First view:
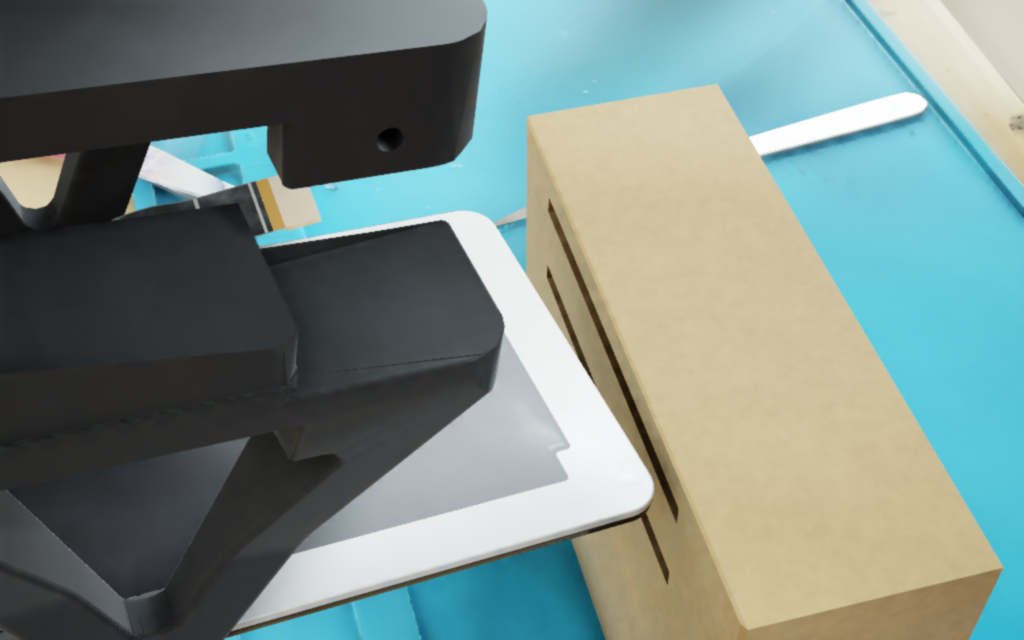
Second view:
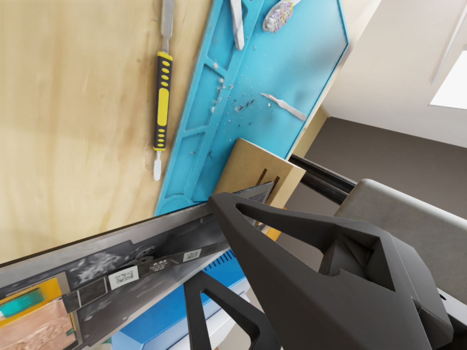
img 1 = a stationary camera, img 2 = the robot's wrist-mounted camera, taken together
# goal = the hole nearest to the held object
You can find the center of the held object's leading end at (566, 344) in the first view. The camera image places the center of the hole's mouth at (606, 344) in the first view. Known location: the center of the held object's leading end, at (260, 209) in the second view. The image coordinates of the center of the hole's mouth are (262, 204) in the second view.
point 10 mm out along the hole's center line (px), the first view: (551, 355)
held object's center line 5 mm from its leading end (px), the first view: (540, 350)
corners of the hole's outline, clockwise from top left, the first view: (548, 195), (679, 508), (676, 524), (548, 211)
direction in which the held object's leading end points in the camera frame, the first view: [0.91, -0.20, 0.37]
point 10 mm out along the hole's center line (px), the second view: (257, 205)
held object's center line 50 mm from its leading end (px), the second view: (230, 226)
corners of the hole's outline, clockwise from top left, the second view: (277, 175), (280, 177), (249, 230), (246, 228)
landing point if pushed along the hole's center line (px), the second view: (264, 209)
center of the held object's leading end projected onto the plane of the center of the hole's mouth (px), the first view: (611, 335)
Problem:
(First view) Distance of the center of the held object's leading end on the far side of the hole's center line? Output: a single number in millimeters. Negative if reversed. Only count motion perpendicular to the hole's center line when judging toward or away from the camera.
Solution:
-5.1
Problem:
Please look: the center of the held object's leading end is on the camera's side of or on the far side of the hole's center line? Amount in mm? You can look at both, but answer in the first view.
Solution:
camera's side, 5.1 mm
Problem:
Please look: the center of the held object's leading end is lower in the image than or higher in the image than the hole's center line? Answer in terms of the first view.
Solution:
higher
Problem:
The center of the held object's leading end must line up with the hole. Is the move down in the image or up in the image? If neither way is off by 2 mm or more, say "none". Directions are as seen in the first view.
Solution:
none
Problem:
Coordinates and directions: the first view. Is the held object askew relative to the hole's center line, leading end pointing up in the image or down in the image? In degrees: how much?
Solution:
up, 1.3°
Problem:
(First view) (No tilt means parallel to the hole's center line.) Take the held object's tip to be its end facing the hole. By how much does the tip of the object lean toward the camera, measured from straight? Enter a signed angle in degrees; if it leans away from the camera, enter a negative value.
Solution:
-11.9°
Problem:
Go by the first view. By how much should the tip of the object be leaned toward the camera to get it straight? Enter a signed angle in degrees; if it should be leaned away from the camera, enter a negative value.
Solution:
11.9°
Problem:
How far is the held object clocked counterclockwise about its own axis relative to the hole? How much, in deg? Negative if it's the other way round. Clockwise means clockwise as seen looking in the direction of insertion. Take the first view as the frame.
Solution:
0.7
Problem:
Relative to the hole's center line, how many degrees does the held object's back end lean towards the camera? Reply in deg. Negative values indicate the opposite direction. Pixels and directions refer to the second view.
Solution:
0.1
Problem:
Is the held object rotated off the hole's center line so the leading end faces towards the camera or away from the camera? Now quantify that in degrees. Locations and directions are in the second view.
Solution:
away, 0.1°
